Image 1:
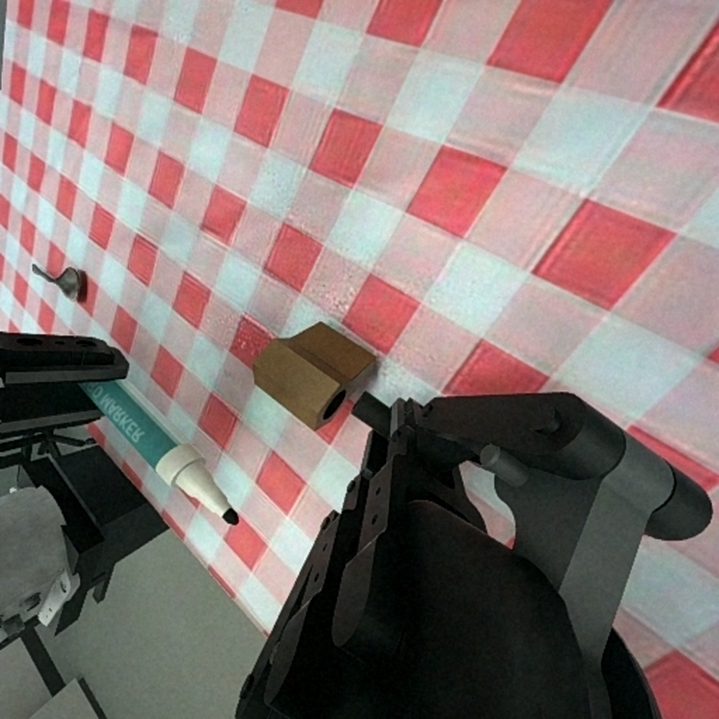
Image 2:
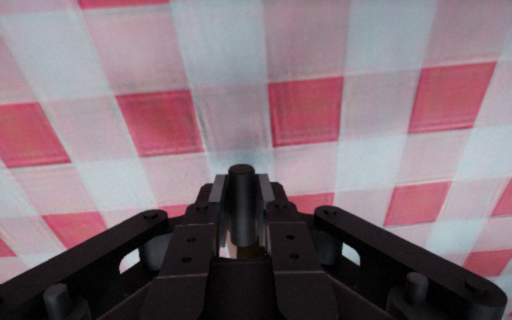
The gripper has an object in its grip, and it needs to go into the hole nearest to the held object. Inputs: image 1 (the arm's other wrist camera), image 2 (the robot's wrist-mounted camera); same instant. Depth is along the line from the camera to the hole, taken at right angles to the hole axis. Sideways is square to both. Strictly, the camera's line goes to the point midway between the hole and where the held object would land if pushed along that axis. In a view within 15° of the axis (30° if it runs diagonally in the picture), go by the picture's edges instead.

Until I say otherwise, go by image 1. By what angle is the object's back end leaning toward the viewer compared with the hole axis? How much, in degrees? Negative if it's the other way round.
-16
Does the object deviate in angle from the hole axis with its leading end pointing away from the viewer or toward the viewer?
Toward
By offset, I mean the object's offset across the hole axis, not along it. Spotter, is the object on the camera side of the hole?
Yes
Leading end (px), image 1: x=358, y=401
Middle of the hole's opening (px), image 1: x=335, y=404
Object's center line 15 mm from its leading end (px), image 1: x=380, y=417
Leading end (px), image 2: x=243, y=238
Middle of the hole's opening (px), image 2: x=263, y=248
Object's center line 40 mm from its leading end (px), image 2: x=241, y=172
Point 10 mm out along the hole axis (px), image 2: x=261, y=236
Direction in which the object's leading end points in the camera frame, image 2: [0.01, 0.94, 0.34]
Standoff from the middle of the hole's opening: 11 mm
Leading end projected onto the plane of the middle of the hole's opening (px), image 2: x=246, y=250
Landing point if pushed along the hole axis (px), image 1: x=342, y=390
